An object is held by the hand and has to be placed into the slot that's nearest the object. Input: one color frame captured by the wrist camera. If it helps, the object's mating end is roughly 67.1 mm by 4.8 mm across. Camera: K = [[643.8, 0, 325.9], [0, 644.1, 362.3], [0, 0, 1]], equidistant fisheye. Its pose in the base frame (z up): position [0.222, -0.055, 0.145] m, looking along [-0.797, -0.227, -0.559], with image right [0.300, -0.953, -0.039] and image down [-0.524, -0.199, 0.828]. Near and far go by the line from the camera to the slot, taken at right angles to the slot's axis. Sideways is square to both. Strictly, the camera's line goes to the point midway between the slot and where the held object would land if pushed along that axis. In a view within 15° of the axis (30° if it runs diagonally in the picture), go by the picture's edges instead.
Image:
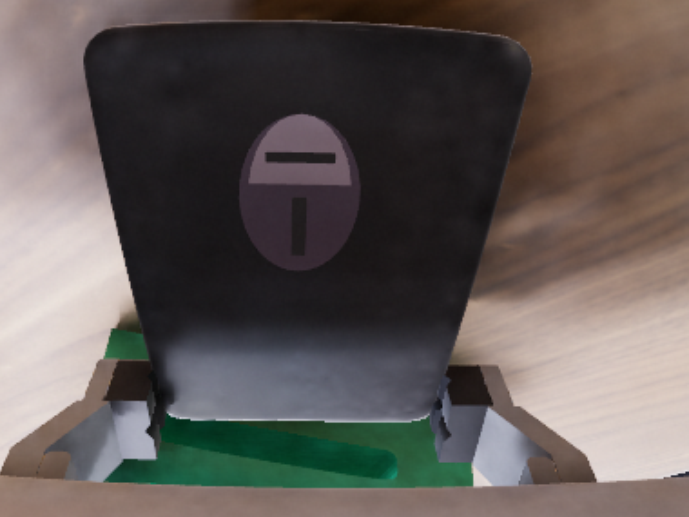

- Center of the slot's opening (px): [278, 446]
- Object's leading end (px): [298, 416]
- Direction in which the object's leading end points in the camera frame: [-0.05, 0.61, 0.79]
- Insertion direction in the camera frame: [-0.30, 0.52, 0.80]
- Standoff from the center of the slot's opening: 22 mm
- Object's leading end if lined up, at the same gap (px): [298, 411]
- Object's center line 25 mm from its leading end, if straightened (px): [329, 364]
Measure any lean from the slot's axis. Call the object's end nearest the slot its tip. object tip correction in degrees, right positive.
-15
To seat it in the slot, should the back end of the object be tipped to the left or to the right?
right
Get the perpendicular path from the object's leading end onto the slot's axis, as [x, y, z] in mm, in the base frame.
[0.0, 0.1, -1.6]
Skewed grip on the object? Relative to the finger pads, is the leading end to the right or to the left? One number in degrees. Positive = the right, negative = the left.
0
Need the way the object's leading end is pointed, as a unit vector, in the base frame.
[-0.96, -0.26, 0.06]
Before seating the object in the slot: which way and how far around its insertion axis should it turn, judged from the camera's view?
clockwise 3°
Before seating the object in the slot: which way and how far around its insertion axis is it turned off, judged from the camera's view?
counterclockwise 3°
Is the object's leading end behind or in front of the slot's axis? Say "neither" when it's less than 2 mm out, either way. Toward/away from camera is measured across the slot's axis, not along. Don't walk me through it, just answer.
neither
